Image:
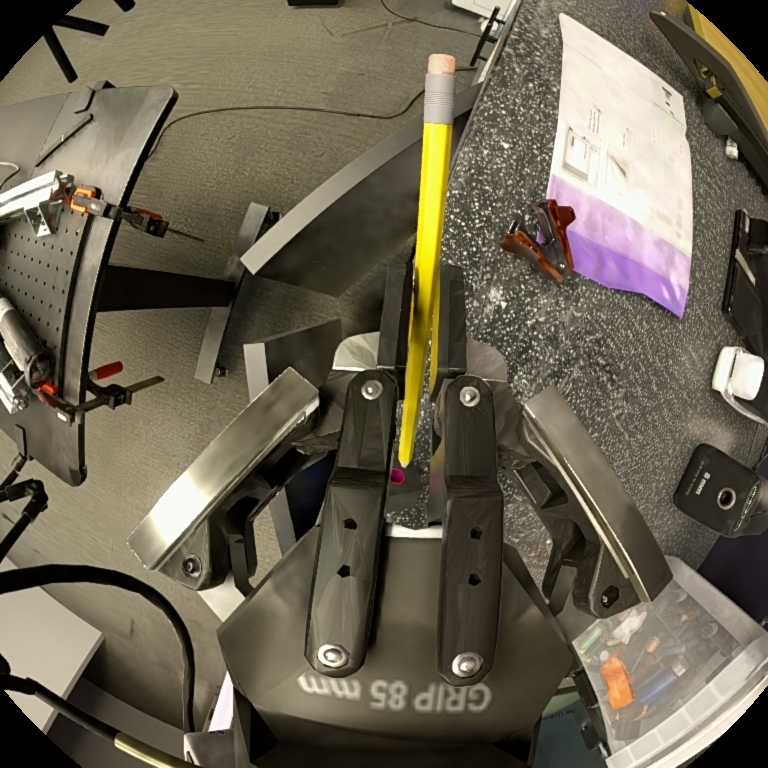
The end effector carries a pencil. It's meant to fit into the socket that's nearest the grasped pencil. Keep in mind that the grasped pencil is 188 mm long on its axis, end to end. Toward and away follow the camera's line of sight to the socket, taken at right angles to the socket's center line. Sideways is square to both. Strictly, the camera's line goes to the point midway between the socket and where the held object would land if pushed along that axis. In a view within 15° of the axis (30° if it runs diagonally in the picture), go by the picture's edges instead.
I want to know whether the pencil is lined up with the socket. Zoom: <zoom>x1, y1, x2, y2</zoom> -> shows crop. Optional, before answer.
<zoom>350, 410, 450, 510</zoom>
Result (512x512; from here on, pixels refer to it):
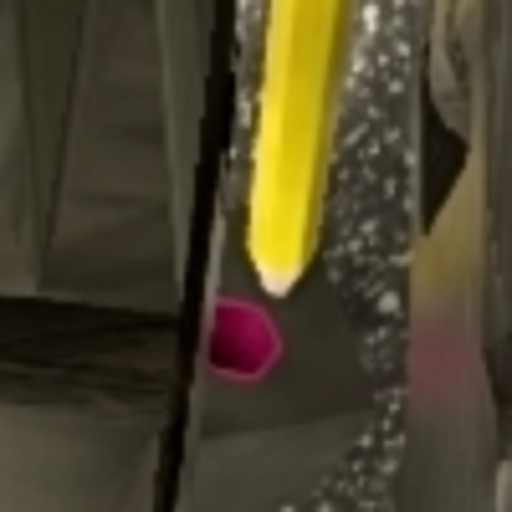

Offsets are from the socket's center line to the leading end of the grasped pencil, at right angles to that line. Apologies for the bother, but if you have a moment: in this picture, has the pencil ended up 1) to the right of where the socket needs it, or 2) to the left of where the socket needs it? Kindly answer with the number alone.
1

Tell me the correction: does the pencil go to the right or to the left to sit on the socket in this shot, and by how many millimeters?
To the left, 1.7 millimeters

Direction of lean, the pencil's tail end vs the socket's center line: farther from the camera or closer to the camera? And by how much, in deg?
7 deg closer

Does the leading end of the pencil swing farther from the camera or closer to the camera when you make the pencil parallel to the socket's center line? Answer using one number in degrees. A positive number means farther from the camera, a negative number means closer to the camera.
-7

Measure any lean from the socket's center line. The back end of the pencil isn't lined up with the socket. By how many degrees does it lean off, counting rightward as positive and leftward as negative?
-11°

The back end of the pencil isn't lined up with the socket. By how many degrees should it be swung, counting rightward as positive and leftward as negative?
+11°

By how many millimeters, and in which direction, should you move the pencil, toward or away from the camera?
3.2 mm toward the camera

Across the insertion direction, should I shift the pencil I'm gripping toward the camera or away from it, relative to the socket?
I should shift it toward the camera.
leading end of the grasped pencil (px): [274, 301]
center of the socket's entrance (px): [236, 339]
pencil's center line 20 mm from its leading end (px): [287, 209]
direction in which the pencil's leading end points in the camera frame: [-0.02, 0.68, 0.73]
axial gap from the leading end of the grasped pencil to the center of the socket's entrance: 5.9 mm
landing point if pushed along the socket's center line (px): [260, 326]
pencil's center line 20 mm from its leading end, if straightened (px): [330, 208]
